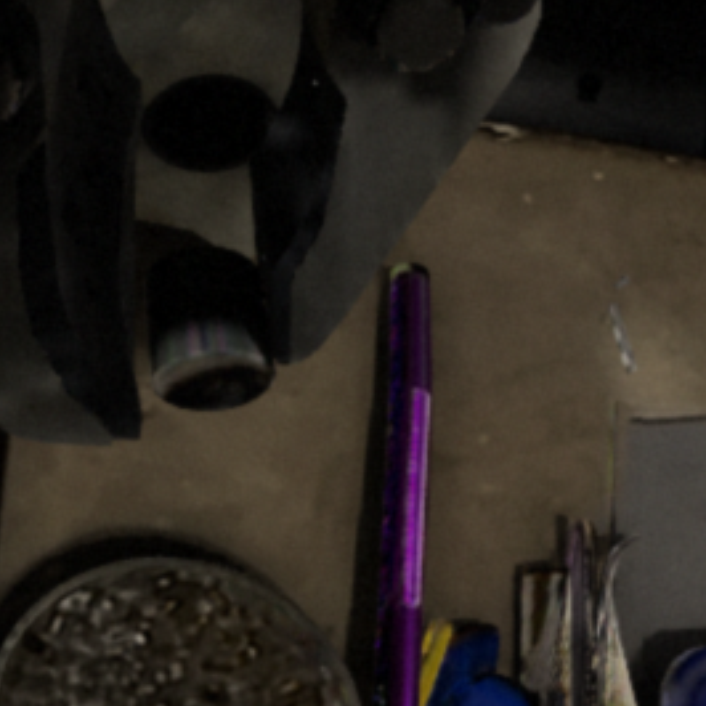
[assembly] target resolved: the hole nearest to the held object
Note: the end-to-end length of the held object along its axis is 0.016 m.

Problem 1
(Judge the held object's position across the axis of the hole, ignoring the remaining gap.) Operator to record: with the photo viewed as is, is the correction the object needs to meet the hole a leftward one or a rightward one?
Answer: Rightward
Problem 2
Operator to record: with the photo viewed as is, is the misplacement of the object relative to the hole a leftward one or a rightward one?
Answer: Leftward
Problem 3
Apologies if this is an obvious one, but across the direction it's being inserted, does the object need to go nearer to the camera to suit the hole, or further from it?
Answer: further
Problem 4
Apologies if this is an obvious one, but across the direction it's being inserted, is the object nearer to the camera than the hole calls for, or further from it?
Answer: nearer
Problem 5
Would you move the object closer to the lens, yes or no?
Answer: No
